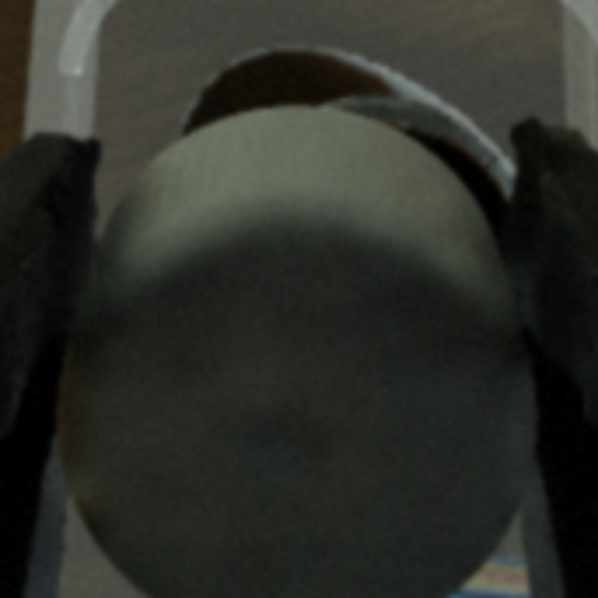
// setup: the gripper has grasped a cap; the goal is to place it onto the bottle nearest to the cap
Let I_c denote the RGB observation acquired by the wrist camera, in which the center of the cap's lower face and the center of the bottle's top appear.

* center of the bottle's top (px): (387, 269)
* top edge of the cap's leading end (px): (296, 104)
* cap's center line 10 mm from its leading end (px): (296, 385)
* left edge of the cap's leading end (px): (90, 304)

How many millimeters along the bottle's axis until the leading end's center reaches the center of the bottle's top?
Hard to tell from nearly end-on: roughly 14 to 27 mm. A side view would settle it.
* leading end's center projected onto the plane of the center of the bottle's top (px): (298, 265)
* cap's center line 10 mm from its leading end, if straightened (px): (297, 331)
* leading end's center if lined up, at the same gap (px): (406, 309)

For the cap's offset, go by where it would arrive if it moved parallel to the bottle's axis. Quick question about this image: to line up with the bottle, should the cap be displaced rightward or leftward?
It should be displaced rightward.

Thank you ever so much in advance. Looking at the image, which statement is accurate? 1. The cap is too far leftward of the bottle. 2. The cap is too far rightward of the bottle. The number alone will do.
1

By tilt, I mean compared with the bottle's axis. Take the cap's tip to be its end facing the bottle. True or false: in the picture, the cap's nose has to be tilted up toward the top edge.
False

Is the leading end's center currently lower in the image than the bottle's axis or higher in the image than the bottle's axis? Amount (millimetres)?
0 mm
